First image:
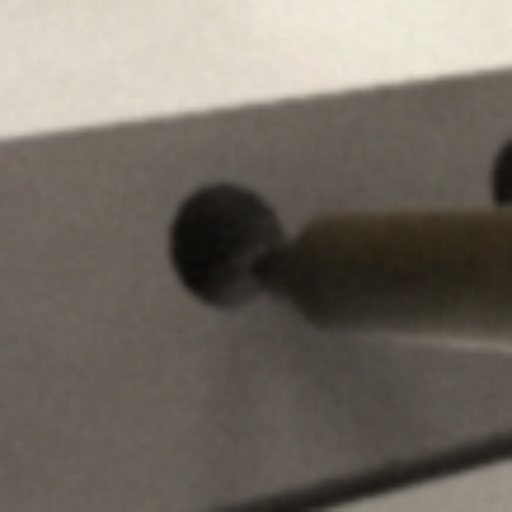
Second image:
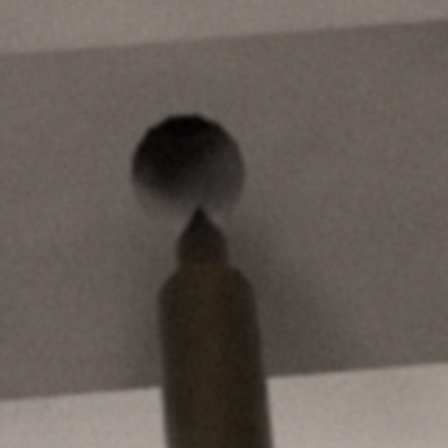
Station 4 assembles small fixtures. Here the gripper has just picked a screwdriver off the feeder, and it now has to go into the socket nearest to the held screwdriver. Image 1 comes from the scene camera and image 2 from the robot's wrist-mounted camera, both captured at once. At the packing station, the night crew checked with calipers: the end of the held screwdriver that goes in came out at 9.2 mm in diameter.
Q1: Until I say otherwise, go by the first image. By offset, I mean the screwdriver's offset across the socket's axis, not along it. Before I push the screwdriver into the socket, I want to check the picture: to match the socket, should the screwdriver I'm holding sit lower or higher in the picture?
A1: higher

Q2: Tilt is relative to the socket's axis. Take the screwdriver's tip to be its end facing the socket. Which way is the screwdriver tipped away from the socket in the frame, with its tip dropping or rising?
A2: rising
